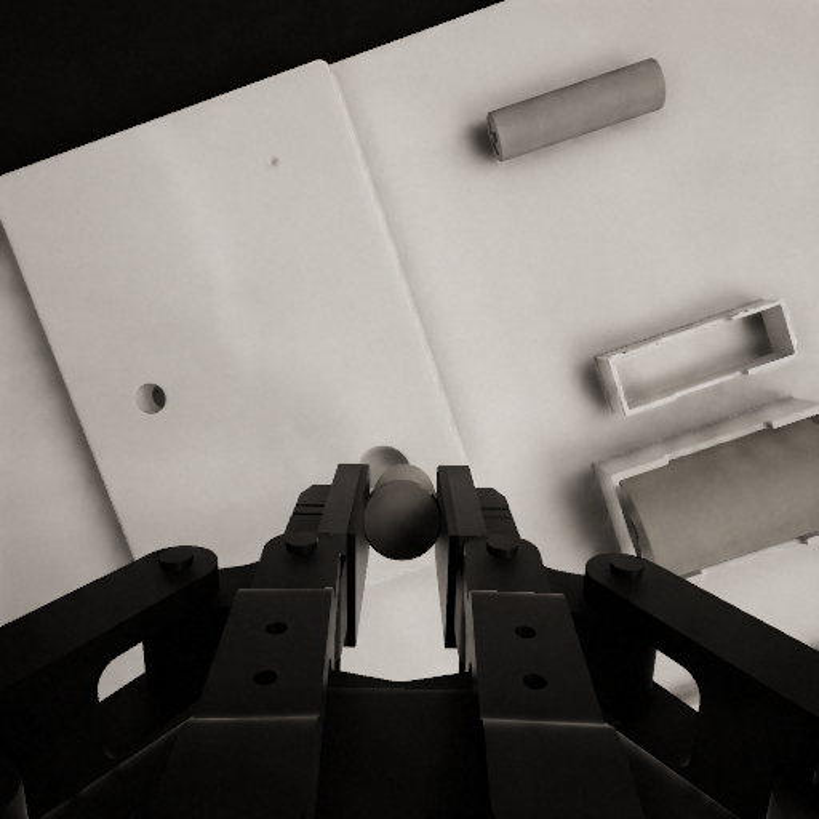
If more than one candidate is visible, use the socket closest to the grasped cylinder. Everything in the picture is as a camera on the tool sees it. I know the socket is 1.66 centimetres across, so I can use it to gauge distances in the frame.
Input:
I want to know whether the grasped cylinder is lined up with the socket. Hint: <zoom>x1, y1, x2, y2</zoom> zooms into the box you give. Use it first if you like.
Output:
<zoom>290, 400, 480, 590</zoom>
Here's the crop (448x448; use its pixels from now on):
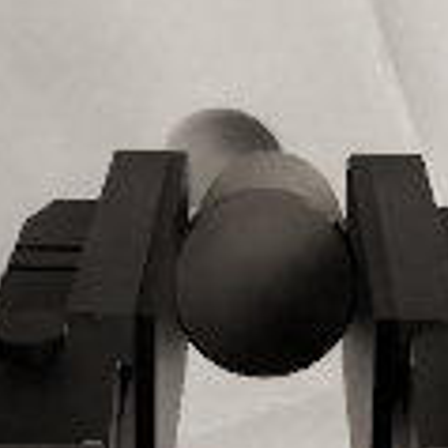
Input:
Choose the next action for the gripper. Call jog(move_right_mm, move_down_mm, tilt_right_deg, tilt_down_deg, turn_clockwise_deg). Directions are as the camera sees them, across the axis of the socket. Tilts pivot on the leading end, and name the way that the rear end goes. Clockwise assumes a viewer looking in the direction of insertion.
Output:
jog(-6.9, -0.5, 0, 7, 0)
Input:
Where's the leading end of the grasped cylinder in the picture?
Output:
[270, 222]
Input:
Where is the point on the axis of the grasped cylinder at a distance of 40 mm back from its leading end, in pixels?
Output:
[265, 269]
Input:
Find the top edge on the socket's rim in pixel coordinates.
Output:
[219, 108]
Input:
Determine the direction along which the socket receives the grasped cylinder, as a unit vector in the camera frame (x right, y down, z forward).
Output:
[0.01, -0.10, 0.99]
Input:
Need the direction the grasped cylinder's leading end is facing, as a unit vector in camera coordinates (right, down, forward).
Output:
[0.00, 0.01, 1.00]
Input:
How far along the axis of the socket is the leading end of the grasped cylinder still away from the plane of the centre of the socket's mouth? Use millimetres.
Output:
Hard to tell when looking along the axis: probably 8 to 30 mm. A look from the side would settle it.
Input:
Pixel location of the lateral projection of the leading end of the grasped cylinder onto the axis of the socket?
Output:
[209, 217]
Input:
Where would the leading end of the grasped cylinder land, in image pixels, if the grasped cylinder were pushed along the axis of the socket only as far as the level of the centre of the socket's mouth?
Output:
[273, 177]
